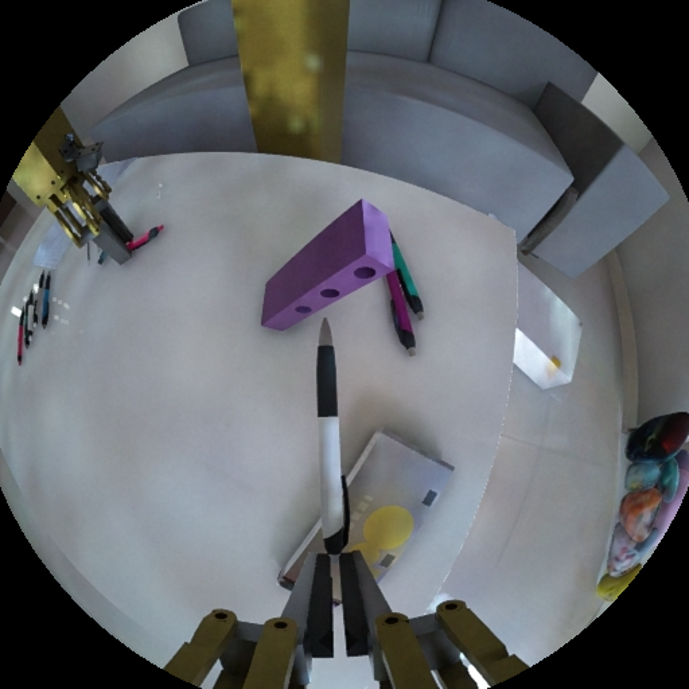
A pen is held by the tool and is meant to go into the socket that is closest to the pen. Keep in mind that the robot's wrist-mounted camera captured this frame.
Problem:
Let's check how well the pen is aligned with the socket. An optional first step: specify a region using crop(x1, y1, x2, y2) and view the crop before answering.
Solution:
crop(280, 220, 430, 370)
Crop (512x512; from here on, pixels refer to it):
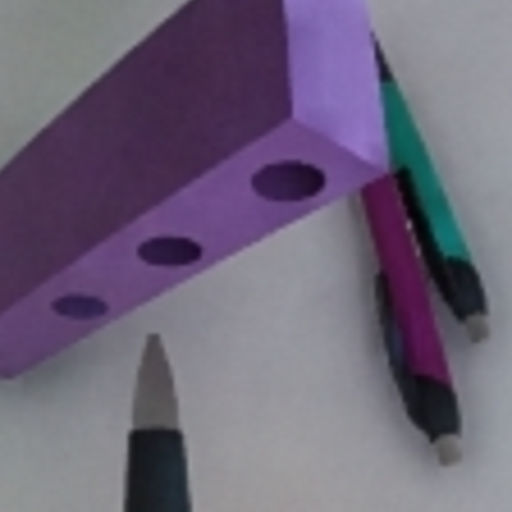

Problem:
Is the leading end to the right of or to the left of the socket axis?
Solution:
Left

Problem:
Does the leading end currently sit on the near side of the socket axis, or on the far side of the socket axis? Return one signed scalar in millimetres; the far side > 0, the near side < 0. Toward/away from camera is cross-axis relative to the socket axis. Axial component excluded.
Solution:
-5.0

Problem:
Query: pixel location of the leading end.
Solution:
[153, 335]

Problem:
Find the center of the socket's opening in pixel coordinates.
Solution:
[170, 251]

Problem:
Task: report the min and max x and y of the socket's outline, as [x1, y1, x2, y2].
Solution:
[136, 235, 202, 267]

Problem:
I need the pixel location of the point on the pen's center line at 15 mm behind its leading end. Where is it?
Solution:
[155, 420]

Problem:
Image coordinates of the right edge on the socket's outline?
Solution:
[203, 252]

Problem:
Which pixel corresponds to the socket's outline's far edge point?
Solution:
[169, 267]

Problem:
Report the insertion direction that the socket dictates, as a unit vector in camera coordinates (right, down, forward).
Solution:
[-0.01, -0.96, 0.29]

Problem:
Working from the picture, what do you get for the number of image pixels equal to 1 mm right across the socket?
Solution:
5.5

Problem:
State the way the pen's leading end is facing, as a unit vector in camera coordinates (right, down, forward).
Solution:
[-0.04, -0.95, 0.30]

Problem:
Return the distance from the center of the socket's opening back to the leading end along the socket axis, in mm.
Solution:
18.6

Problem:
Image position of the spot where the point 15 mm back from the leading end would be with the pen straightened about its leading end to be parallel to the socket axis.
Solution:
[152, 420]

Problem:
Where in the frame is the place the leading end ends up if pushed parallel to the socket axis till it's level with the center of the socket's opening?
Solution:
[156, 238]
